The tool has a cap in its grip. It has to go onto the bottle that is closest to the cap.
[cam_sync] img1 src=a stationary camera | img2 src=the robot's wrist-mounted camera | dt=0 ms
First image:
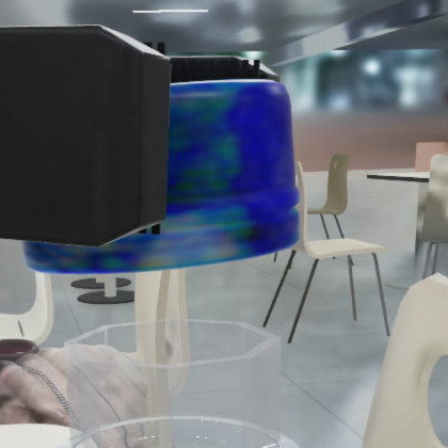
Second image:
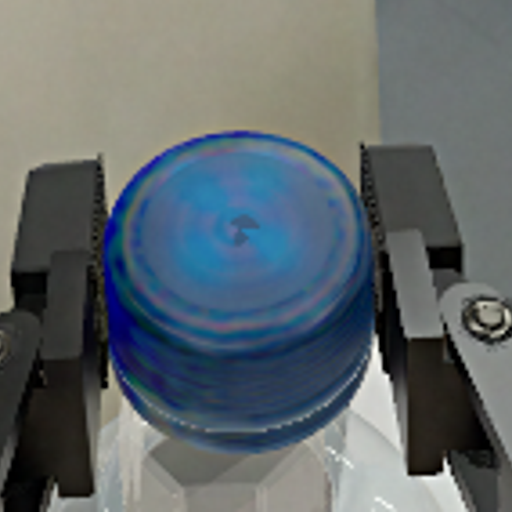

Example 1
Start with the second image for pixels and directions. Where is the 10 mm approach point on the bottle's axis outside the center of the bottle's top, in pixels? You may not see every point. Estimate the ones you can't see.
(218, 339)
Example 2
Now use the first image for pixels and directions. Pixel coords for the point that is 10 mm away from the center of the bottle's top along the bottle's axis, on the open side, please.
(169, 257)
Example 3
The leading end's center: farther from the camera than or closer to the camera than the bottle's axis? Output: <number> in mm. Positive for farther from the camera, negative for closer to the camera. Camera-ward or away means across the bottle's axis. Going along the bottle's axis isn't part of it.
-3
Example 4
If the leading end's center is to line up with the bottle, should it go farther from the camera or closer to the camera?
farther
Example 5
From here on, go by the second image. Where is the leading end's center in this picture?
(240, 330)
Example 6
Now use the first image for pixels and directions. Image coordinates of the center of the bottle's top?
(171, 340)
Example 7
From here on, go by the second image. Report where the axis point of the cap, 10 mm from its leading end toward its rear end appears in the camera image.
(238, 271)
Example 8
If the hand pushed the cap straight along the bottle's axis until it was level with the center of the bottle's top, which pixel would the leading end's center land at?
(244, 396)
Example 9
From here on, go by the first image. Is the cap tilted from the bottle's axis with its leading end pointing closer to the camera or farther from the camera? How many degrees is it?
0.5° closer
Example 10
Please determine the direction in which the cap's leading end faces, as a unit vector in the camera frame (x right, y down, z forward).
[0.09, 0.96, 0.26]
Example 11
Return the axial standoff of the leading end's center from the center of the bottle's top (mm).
11
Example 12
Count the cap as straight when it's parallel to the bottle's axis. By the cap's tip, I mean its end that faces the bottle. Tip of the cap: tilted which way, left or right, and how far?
3.3° to the right
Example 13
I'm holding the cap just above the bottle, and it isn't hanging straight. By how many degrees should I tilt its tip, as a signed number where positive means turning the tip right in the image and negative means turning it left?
-3.3°
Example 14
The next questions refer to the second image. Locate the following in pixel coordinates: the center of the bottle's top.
(221, 399)
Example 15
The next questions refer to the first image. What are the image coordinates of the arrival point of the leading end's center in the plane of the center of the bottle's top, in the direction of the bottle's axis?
(164, 345)
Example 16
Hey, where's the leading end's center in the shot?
(161, 252)
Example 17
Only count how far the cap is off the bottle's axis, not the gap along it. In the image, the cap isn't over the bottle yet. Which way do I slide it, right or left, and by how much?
Right, 1 mm
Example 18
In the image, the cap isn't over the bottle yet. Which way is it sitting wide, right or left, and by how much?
Left, 1 mm
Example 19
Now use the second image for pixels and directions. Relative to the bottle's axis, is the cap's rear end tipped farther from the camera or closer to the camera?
closer
